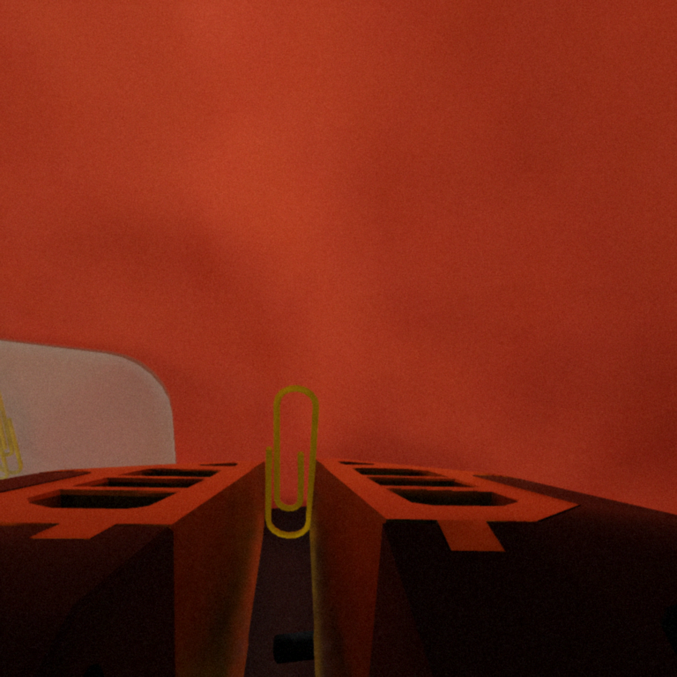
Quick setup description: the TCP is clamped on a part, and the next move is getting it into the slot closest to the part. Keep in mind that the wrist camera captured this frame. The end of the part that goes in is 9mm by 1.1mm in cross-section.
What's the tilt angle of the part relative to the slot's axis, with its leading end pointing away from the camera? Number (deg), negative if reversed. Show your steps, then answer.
Leading end at (287, 537)
30 mm back along its center line: (290, 409)
If it were straight, that would be at (293, 411)
The difference has a component of 1.8 px away from the camera
At about 3.52 px/mm, that's 1.8 / 3.52 = 0.5 mm
Its back end leans asin(0.5 / 30) = 1° that way, so its leading end points toward the camera
Answer: -1
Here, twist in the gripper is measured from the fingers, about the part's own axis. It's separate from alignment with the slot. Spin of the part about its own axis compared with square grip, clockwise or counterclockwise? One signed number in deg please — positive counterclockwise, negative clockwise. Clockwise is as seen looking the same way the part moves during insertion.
-5
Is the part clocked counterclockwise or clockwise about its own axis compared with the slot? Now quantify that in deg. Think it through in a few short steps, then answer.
Across its leading end, its midline runs from (271, 536) to (304, 538)
Matched to the slot, that would run from (271, 538) to (304, 536)
So it's rolled about 11° clockwise
Answer: 11 deg clockwise
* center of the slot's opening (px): (304, 645)
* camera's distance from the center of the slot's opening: 13.2 cm
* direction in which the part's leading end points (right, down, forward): [-0.06, 0.90, 0.44]
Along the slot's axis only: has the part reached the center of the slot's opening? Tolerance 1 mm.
no
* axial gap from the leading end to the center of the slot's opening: 34.4 mm
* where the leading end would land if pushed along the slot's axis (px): (283, 643)
